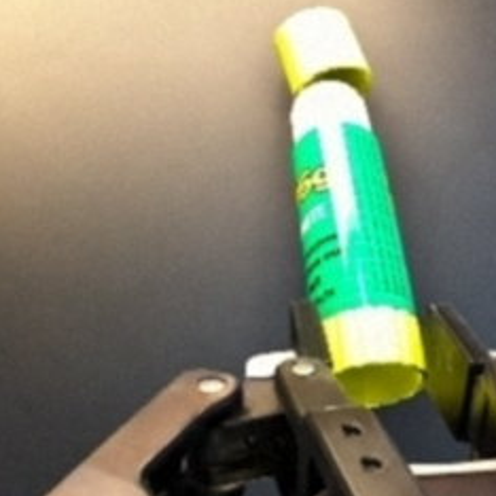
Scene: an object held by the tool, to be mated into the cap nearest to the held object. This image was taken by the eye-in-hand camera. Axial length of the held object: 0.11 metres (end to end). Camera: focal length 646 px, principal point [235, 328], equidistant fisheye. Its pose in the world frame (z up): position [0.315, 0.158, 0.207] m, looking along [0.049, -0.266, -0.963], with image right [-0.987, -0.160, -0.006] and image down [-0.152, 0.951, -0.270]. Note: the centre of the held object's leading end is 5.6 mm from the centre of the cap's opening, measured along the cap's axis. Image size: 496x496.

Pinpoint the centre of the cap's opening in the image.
[334, 90]
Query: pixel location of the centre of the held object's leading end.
[327, 106]
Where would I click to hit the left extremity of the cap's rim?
[298, 103]
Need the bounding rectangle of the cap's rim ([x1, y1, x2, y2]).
[298, 67, 370, 112]
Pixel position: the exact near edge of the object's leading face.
[318, 81]
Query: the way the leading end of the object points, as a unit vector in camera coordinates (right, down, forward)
[-0.03, -0.87, 0.49]
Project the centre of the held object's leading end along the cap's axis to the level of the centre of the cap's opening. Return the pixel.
[322, 93]
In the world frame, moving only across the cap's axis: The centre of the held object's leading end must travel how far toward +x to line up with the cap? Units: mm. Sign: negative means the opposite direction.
-4
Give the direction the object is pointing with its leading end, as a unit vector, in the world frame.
[0.19, -0.95, -0.23]
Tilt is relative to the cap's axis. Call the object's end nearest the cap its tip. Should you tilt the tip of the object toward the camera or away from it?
toward
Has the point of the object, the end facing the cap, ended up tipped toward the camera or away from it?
Away from it
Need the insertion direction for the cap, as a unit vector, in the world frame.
[0.38, -0.92, 0.00]
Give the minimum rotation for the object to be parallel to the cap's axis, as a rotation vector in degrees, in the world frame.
[-13, -5, 11]
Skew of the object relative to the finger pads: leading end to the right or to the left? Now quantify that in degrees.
Left, 2 degrees
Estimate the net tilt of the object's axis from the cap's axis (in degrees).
18 degrees
